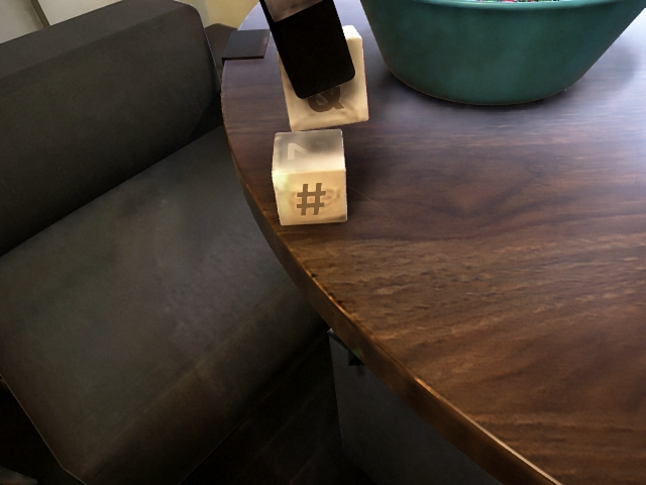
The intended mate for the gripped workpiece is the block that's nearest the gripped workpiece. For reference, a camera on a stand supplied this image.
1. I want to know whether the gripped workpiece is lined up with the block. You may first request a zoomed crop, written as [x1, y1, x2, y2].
[220, 40, 420, 240]
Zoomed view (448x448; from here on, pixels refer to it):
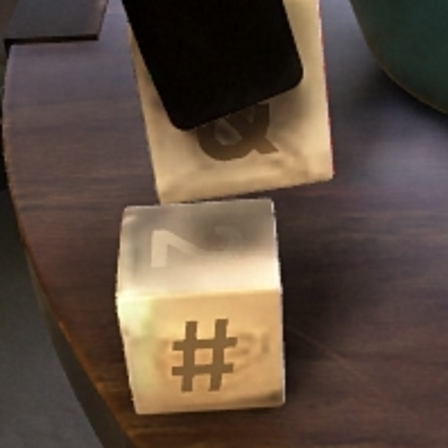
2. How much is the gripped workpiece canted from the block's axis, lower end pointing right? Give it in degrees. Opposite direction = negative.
4
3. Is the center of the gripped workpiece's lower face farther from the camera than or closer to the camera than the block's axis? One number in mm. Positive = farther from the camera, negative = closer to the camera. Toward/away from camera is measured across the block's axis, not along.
3
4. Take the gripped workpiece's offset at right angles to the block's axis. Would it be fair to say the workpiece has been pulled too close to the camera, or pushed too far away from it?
pushed
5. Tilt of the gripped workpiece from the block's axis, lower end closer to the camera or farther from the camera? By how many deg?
Closer, 13 degrees
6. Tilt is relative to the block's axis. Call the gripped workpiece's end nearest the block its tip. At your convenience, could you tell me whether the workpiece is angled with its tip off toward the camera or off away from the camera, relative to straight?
Toward
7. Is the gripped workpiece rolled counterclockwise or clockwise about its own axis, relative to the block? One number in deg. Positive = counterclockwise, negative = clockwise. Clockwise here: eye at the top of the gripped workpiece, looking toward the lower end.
3
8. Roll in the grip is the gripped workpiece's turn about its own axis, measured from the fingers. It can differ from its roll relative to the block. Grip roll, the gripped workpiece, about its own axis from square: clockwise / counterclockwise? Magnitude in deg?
Clockwise, 1 degree
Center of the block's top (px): (197, 243)
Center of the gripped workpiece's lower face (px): (241, 168)
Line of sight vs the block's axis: 55 degrees
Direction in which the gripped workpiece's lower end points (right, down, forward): [0.14, 0.83, 0.54]
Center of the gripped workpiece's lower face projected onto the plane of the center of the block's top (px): (245, 230)
